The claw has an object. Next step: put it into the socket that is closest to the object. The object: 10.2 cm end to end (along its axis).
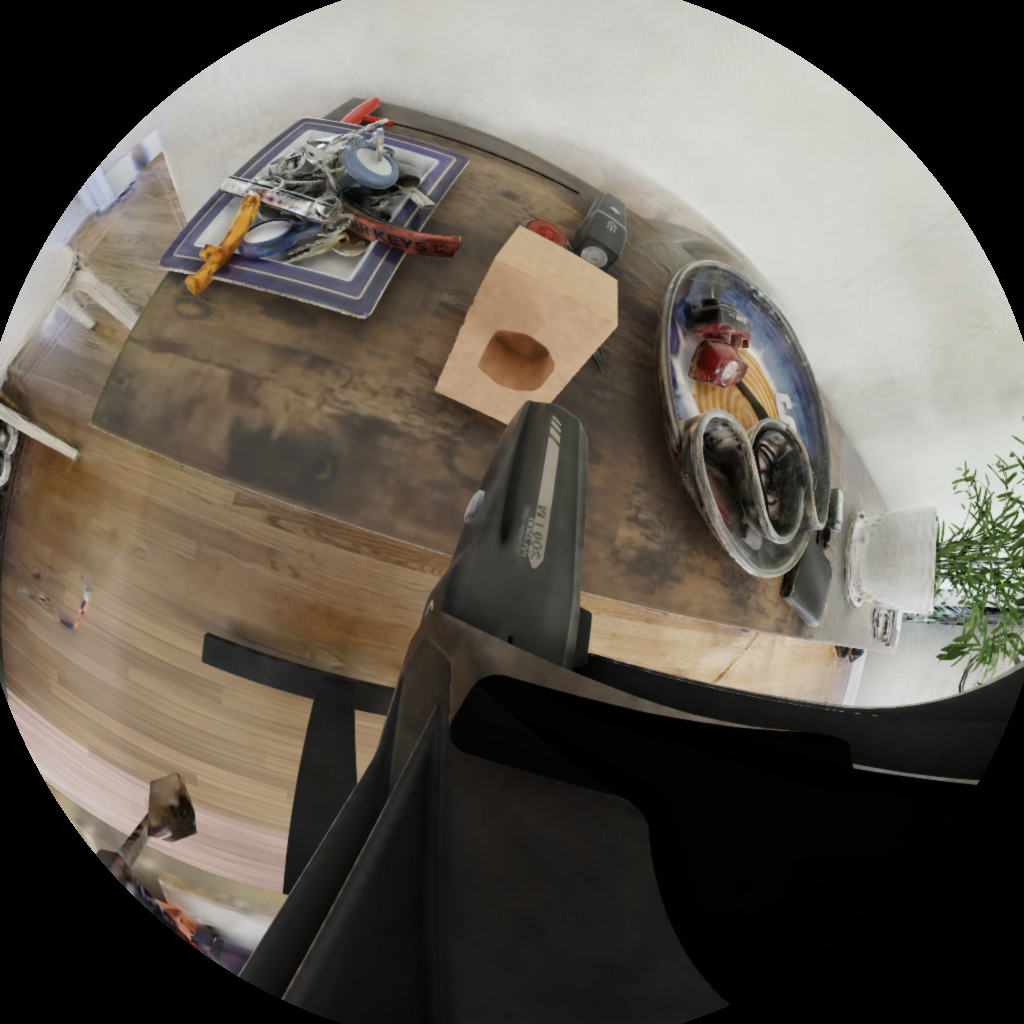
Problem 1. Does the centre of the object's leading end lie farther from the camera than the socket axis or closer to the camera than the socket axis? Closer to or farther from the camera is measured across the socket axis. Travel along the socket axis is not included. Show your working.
Leading end at x=543, y=431, socket at x=514, y=362
Gap along the axis ≈ 38.0 mm
Pushed straight in, it lands at x=558, y=364
Its miss has a component of 9.3 px closer to the camera
Scale that way ≈ 1.87 px/mm
Offset = 9.3 / 1.87 = 5.0 mm
=> Closer
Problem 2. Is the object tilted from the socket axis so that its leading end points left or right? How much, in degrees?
0 deg
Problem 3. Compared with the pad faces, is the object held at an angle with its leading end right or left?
Right
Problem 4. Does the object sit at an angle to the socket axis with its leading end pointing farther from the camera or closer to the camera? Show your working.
If it were straight, the object would be seen about 48° from end-on
It's seen about 42° from end-on
Its tail end leans 48 - 42 = 6° closer to the camera, so its leading end points farther from the camera
=> Farther
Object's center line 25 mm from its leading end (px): x=531, y=486
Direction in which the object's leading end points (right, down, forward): [0.19, -0.80, 0.57]
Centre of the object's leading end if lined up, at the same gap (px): x=492, y=426
